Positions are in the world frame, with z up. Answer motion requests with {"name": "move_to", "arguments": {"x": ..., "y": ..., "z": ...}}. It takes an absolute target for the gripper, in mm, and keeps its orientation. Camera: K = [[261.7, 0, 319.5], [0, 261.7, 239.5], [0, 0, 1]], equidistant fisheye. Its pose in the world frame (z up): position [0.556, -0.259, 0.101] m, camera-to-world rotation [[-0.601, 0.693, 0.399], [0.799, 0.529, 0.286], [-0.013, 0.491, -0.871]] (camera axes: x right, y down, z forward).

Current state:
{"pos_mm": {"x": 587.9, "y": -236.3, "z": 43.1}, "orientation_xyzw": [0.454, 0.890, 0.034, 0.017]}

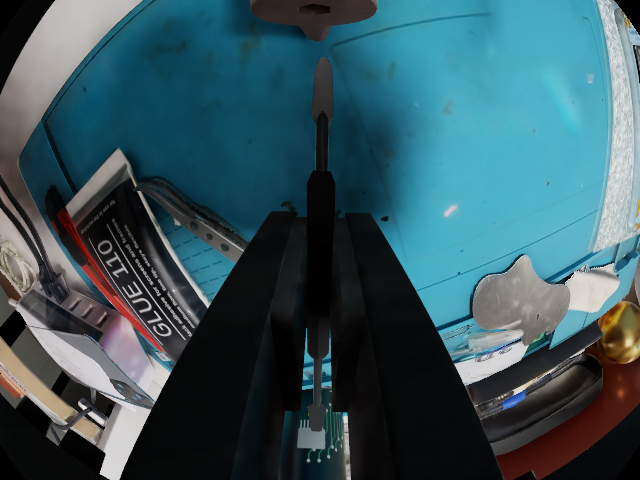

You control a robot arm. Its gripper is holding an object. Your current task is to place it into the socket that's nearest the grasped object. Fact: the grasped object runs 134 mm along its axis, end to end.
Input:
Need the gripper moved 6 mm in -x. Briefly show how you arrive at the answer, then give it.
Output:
Now at {"x": 587.9, "y": -236.3, "z": 43.1}
Move by {"x": -6.0, "y": 0.0, "z": 0.0}
x: 587.9 - 6.0 = 581.9
y: -236.3 + 0.0 = -236.3
z: 43.1 + 0.0 = 43.1
So: {"name": "move_to", "arguments": {"x": 581.9, "y": -236.3, "z": 43.1}}
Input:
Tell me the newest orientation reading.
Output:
[0.454, 0.890, 0.034, 0.017]
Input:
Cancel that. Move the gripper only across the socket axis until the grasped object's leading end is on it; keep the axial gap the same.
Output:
{"name": "move_to", "arguments": {"x": 589.3, "y": -238.2, "z": 43.6}}
